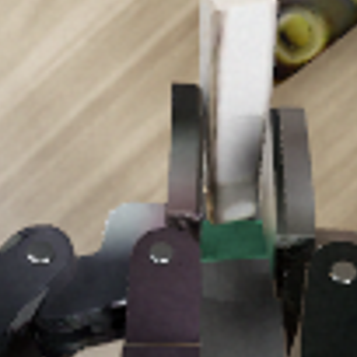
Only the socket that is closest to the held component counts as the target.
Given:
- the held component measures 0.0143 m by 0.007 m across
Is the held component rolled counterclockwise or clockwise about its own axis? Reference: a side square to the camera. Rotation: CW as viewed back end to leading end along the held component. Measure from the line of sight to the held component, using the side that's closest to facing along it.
Counterclockwise
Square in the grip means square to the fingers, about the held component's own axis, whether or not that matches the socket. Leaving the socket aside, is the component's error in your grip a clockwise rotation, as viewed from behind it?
No
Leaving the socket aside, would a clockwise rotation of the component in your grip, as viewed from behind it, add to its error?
No
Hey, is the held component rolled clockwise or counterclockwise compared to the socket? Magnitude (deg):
Counterclockwise, 18°
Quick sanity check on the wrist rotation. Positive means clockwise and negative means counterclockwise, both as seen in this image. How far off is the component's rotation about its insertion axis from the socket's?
-18°
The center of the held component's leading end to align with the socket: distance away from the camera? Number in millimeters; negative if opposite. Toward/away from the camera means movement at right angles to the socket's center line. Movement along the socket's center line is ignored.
-0.1
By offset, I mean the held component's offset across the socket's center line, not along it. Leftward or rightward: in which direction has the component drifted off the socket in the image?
Leftward
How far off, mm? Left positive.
1.5 mm
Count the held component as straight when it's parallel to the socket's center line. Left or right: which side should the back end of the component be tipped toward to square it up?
Left
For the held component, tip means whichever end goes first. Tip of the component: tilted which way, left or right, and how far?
2° to the left
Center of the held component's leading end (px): (230, 215)
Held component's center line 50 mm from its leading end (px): (239, 32)
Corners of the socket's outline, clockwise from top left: (198, 224), (273, 222), (277, 255), (198, 257)
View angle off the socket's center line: 46°
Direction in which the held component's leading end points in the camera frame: [-0.01, 0.78, 0.63]
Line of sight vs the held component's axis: 47°
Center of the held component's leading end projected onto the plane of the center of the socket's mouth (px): (231, 239)
